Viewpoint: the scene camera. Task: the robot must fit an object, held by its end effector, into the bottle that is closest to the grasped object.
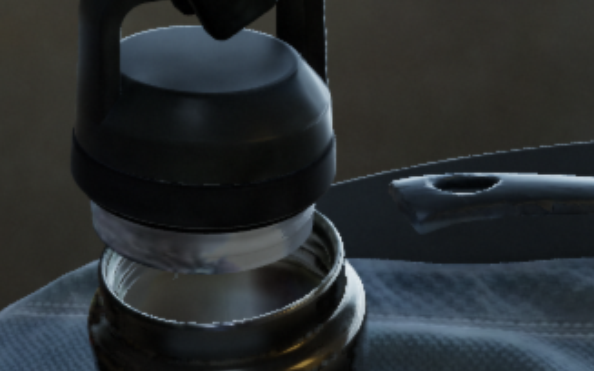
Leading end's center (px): (202, 217)
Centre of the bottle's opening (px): (219, 252)
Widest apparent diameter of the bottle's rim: 233 px
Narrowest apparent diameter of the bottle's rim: 128 px
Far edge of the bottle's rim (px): (211, 193)
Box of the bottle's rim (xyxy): [103, 192, 335, 322]
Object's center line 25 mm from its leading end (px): (202, 143)
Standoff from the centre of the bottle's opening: 6 mm
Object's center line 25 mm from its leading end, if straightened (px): (193, 145)
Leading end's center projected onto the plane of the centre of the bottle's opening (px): (204, 233)
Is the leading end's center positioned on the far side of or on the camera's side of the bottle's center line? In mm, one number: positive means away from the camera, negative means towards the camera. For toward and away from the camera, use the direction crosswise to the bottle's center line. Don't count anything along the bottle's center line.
12
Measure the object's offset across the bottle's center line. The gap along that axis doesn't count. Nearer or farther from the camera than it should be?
farther
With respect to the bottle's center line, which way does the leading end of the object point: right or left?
Left
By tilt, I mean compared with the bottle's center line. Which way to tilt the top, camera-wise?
Toward the camera.
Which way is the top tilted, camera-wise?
Away from the camera.
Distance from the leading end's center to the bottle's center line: 12 mm
